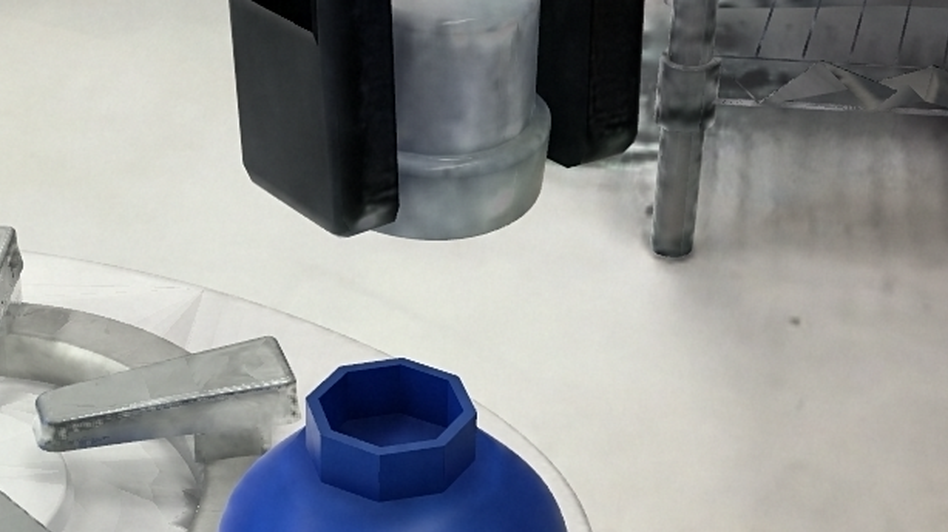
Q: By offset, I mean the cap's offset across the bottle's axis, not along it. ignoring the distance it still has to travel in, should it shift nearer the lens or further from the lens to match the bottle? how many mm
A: further from the lens, 4.7 mm

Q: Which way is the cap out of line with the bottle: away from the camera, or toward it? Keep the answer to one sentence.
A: It is out of line toward the camera.

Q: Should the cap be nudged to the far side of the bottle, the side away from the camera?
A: Yes

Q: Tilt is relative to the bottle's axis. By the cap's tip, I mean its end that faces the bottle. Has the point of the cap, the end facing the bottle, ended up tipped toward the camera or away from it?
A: Away from it

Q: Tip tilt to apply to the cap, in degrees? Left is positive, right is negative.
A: -4°

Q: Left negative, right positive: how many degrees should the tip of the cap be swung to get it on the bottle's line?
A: 4°

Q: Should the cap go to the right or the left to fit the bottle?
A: It should go to the left.

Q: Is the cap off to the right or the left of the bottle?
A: It's off to the right.

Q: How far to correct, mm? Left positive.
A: 3.2 mm
